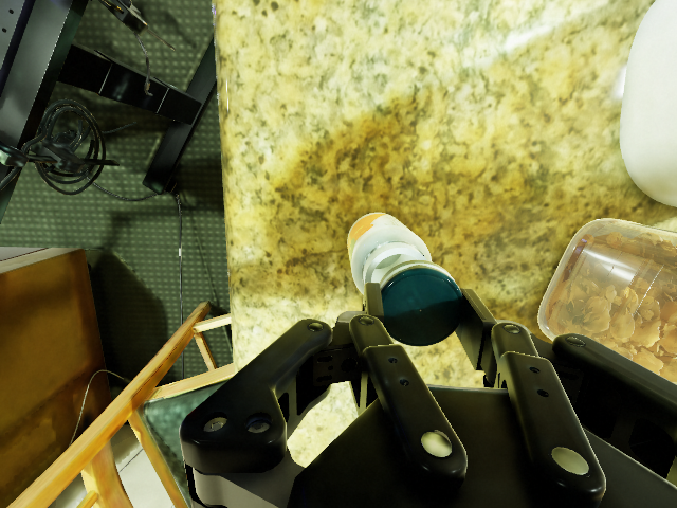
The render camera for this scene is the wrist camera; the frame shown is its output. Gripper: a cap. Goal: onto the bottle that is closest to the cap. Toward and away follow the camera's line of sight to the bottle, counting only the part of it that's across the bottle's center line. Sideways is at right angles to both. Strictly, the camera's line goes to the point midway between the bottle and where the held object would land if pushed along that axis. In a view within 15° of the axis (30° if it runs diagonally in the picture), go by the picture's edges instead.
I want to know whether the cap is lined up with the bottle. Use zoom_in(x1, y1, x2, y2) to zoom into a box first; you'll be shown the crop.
zoom_in(350, 210, 490, 350)
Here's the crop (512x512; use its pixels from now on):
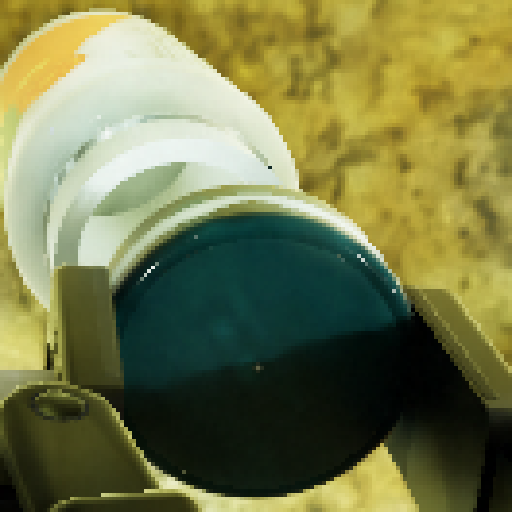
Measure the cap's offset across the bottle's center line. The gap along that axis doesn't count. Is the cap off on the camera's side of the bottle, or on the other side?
the other side
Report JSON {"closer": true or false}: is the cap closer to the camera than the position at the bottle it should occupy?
{"closer": false}
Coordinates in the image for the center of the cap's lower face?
[241, 320]
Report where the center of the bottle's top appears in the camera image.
[180, 259]
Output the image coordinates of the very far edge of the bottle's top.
[237, 360]
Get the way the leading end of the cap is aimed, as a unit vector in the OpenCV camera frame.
[0.08, -0.29, 0.95]
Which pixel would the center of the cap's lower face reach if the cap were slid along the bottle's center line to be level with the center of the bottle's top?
[213, 275]
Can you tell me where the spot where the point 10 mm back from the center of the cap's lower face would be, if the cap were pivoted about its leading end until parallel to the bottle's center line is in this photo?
[258, 349]
